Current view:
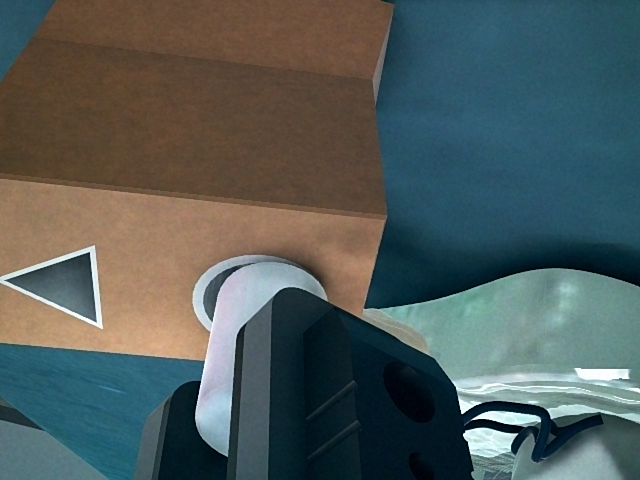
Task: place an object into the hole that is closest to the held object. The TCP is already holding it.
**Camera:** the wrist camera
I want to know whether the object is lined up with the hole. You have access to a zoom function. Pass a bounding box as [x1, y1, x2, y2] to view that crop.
[180, 180, 410, 410]
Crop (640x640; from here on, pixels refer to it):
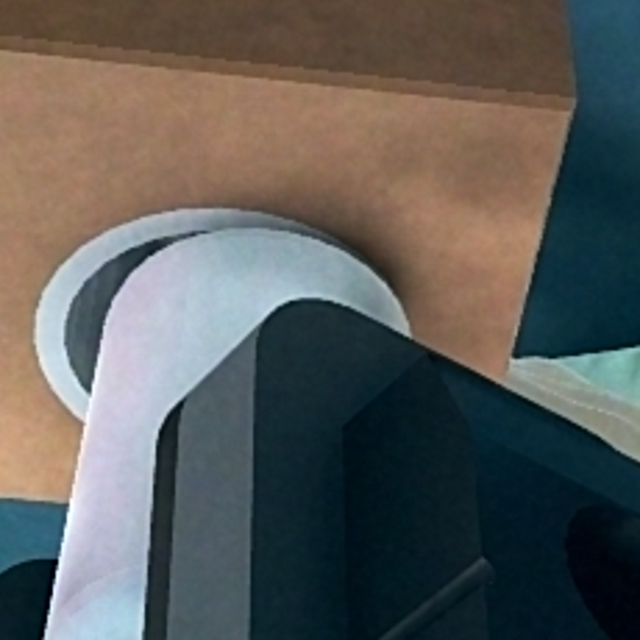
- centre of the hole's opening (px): x=223, y=347
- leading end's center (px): x=260, y=328
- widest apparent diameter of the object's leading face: 305 px
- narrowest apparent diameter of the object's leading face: 215 px
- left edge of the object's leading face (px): x=107, y=314
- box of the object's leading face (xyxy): [107, 215, 412, 432]
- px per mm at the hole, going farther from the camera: 14.0
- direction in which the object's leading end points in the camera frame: [0.03, -0.65, 0.76]
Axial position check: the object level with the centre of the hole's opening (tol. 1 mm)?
yes
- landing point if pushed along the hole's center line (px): x=261, y=319
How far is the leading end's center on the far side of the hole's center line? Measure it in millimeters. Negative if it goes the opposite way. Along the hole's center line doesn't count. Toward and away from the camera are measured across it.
-2.2
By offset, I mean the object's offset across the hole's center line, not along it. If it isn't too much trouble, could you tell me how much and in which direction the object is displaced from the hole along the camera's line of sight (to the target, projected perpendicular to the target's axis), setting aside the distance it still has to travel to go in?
2.2 mm toward the camera
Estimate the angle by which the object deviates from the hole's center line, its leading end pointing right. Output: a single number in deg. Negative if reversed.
1
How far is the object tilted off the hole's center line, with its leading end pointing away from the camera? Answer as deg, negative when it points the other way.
0
